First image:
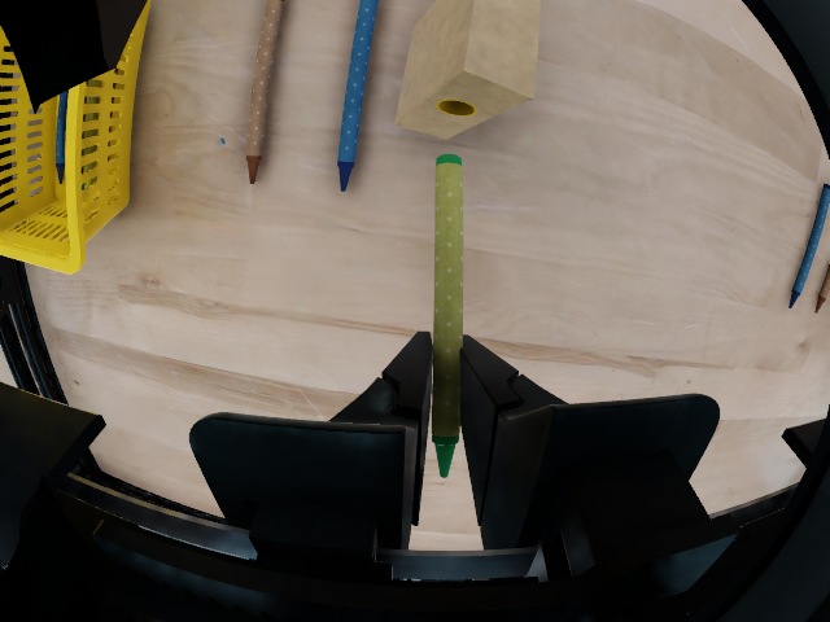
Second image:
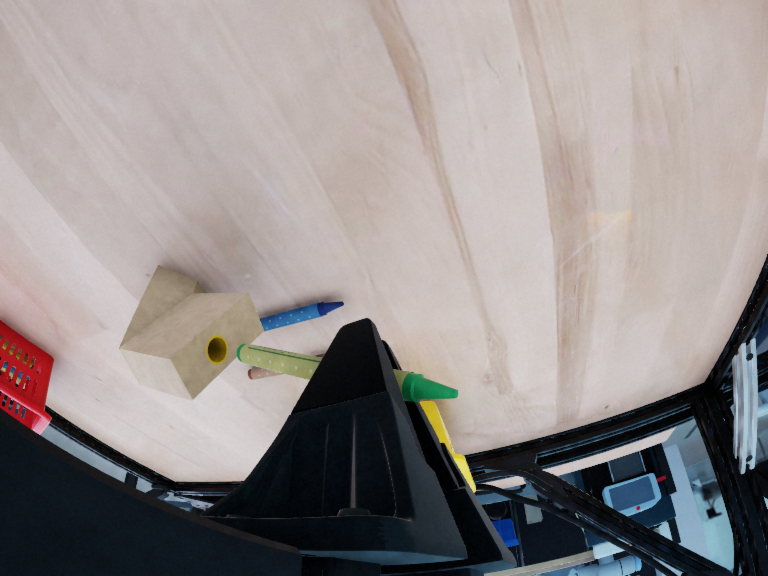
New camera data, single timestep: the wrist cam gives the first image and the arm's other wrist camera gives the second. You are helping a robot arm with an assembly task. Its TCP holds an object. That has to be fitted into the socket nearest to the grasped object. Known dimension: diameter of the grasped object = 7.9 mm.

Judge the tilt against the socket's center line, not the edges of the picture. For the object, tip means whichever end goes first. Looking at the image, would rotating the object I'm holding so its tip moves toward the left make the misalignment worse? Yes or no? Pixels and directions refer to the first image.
Yes
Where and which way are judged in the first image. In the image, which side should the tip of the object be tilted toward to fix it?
Right
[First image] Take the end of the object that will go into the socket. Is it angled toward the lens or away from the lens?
Away from the lens
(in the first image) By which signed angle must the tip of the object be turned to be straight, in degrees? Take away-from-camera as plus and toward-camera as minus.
-8°
